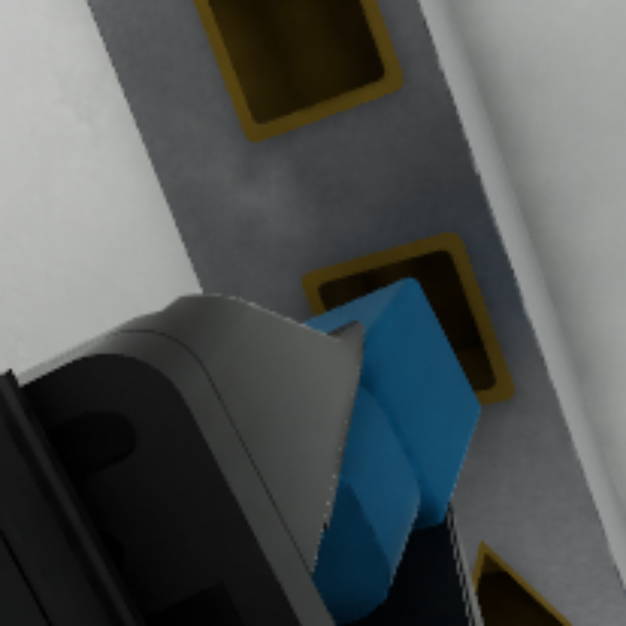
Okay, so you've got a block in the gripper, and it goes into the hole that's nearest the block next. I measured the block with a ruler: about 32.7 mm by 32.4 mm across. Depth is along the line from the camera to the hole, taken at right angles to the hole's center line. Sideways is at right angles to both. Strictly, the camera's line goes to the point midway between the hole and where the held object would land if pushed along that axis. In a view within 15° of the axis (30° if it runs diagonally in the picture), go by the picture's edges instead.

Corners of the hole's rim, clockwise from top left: (315, 284), (448, 247), (498, 387), (365, 414)

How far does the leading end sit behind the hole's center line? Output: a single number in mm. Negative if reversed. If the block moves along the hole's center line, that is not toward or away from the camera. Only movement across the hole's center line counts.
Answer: 2.5

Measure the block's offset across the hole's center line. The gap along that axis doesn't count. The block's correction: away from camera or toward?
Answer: Toward the camera.
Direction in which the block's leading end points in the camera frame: [0.29, -0.19, 0.94]

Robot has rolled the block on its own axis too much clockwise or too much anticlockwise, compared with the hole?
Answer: anticlockwise

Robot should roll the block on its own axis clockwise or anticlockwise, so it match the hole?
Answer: clockwise
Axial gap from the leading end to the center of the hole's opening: 14.0 mm
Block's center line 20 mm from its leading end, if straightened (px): (355, 415)

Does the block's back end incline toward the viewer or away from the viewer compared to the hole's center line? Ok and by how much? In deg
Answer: Toward, 1°

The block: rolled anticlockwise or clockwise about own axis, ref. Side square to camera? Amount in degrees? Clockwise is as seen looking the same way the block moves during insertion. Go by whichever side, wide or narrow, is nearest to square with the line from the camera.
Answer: Clockwise, 32°
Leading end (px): (383, 369)
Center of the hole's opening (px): (405, 334)
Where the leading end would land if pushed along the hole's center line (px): (399, 342)
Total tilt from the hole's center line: 1°
